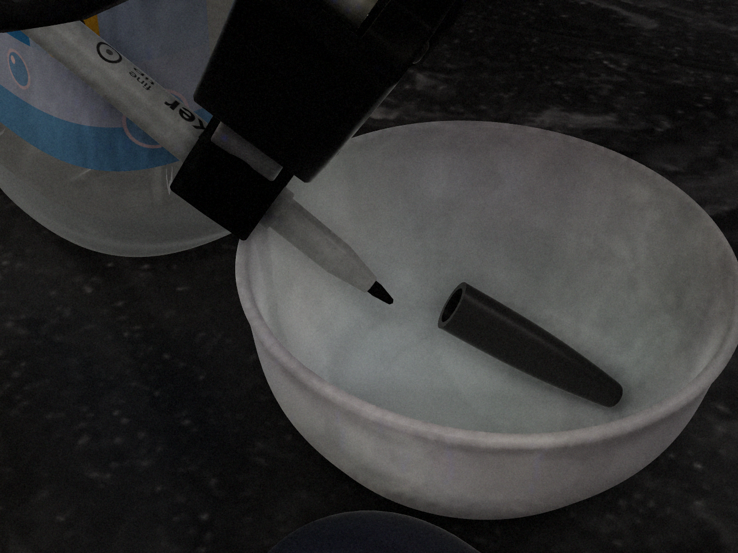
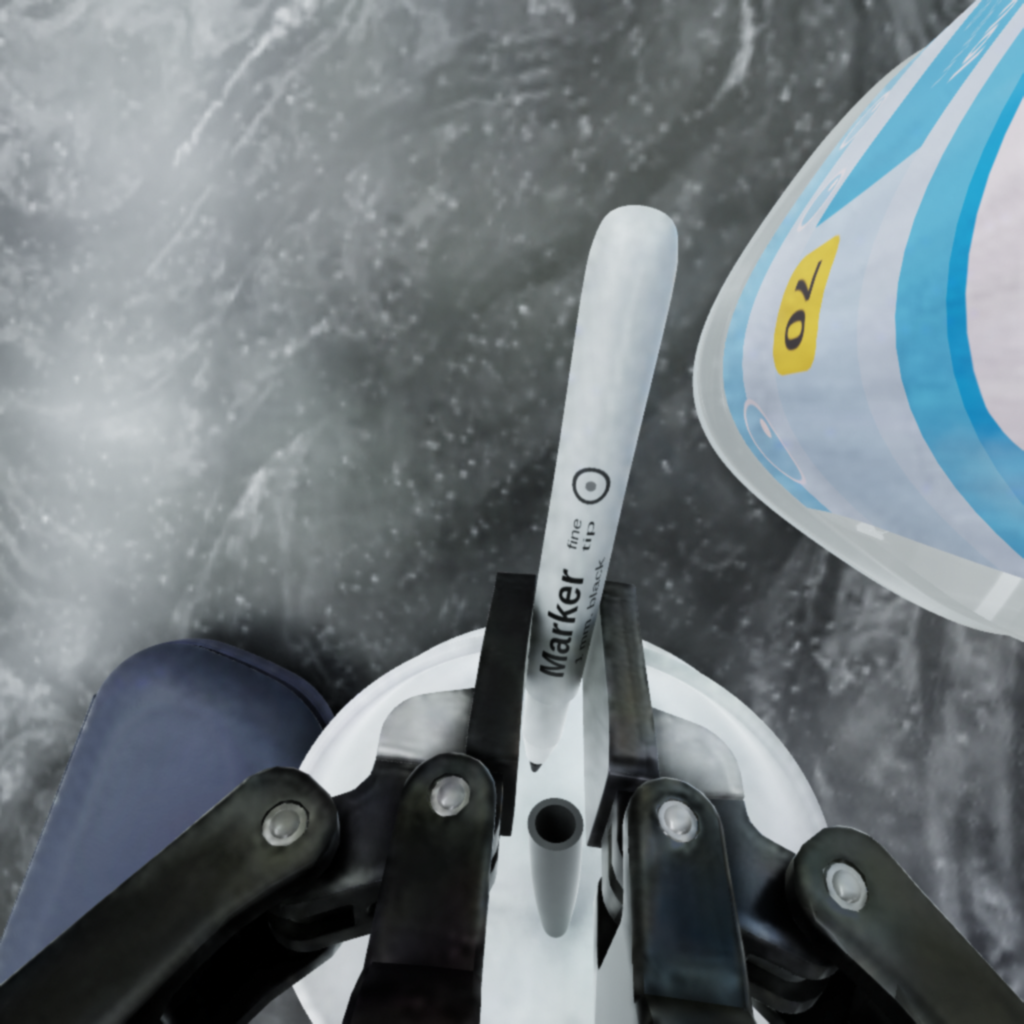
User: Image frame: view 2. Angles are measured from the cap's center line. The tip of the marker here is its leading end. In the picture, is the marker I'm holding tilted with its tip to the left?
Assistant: Yes

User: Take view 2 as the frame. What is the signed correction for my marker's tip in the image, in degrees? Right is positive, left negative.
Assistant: 6°

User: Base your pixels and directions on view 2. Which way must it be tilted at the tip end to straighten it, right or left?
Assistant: right

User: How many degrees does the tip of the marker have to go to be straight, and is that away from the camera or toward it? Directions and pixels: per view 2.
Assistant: 7°, toward the camera

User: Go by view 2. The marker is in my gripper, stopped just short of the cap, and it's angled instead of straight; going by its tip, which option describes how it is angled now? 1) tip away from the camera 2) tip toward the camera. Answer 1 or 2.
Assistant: 1

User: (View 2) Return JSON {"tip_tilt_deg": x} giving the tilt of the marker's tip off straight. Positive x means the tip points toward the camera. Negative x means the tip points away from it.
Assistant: {"tip_tilt_deg": -7}

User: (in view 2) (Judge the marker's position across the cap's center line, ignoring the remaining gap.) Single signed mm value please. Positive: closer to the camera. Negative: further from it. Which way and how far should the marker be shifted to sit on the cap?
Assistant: 5

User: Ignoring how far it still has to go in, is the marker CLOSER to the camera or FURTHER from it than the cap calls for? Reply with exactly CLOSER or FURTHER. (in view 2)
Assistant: FURTHER

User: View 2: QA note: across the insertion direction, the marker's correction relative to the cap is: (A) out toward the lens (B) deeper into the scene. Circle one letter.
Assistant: A

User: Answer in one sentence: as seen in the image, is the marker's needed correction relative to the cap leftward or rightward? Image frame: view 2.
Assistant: Its needed correction is rightward.

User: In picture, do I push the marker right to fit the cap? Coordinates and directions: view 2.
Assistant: Yes

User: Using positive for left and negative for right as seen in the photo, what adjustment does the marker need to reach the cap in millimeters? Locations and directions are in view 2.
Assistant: -5 mm
